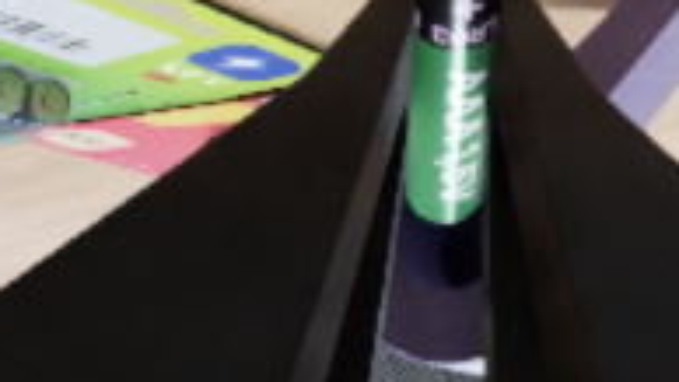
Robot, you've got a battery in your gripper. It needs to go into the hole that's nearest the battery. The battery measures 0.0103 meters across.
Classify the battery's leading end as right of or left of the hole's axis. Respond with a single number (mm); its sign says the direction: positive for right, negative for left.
0.1

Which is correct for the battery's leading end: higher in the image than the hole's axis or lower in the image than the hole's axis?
Higher

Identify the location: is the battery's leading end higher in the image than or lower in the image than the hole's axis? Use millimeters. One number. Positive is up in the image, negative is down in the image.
3.9

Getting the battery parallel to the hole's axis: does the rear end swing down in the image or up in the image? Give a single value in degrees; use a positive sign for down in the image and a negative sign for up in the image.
23.7

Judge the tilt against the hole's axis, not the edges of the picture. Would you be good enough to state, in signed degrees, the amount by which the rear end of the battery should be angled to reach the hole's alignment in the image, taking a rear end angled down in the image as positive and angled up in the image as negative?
+23.7°

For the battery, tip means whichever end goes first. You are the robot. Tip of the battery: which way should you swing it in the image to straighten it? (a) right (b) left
a

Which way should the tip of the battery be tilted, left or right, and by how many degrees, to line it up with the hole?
Right, 15.2 degrees
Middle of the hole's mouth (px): [449, 227]
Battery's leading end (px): [443, 192]
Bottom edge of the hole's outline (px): [449, 289]
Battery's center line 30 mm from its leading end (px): [453, 42]
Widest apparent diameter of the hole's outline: 120 px
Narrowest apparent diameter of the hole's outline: 109 px
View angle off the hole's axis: 16.9°
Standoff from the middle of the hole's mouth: 4.2 mm
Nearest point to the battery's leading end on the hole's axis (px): [442, 222]
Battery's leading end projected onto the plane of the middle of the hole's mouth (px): [450, 198]
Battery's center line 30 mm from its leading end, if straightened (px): [377, 139]
